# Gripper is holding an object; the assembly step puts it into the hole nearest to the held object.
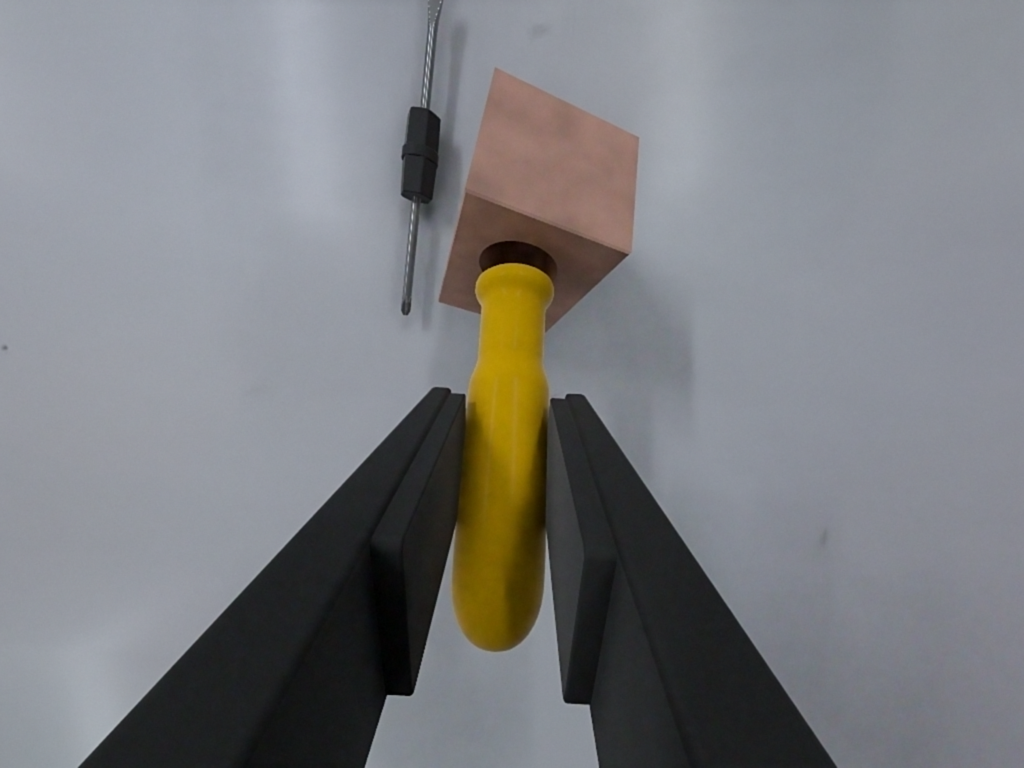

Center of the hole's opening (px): x=517, y=268
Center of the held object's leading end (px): x=515, y=284
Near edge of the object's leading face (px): x=519, y=260
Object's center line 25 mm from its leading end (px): x=509, y=380
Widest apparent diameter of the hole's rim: 79 px
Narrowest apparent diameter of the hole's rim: 48 px
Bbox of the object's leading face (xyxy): [476, 260, 553, 304]
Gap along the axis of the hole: 6 mm
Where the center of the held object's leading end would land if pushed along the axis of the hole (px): x=518, y=264
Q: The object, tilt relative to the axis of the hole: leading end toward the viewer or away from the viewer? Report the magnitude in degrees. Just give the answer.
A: 1 degree away
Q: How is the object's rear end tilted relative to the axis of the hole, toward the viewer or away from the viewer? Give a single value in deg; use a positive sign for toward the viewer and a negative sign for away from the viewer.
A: +1
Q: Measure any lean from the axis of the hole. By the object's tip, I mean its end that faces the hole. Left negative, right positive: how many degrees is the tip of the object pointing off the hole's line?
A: -6°
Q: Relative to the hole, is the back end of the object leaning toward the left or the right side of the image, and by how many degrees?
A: Toward the right side, 6 degrees
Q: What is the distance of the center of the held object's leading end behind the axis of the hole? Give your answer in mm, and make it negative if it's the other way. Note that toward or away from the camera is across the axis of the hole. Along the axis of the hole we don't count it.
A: -2
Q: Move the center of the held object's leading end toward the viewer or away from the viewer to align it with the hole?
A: Away
